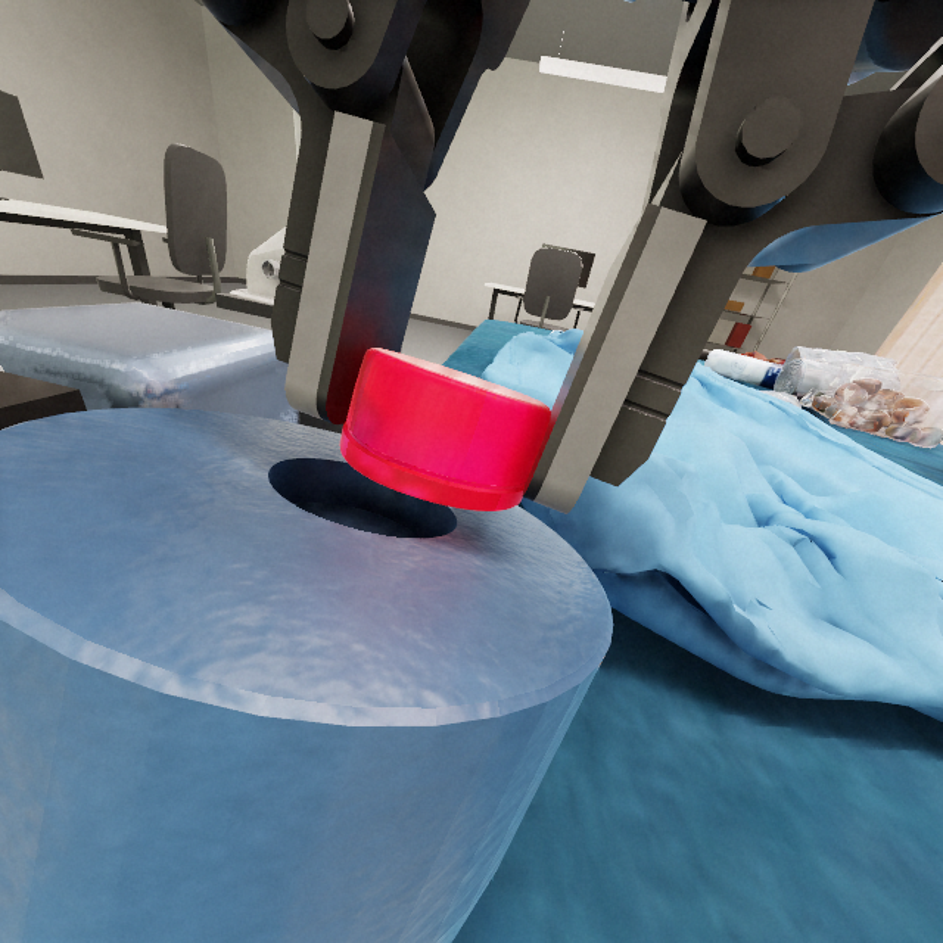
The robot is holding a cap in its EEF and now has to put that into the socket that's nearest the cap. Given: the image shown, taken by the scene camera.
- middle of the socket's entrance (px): (370,492)
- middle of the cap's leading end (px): (433,467)
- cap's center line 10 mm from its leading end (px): (451,412)
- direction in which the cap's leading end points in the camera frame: [-0.32, 0.90, 0.28]
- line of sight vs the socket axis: 71°
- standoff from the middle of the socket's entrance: 8.5 mm
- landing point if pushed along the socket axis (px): (417,512)
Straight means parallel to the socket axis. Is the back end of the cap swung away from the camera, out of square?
No
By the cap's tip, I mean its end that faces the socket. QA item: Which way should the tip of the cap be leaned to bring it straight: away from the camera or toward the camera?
The tip should be leaned 5° toward the camera.
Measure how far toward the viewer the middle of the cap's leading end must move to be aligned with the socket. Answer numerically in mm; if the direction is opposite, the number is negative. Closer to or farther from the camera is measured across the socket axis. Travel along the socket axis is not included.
-2.3
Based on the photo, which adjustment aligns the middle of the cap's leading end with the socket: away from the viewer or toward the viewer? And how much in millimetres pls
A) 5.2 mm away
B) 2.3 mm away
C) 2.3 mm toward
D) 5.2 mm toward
B
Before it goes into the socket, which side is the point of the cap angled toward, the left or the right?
It's angled toward the right.
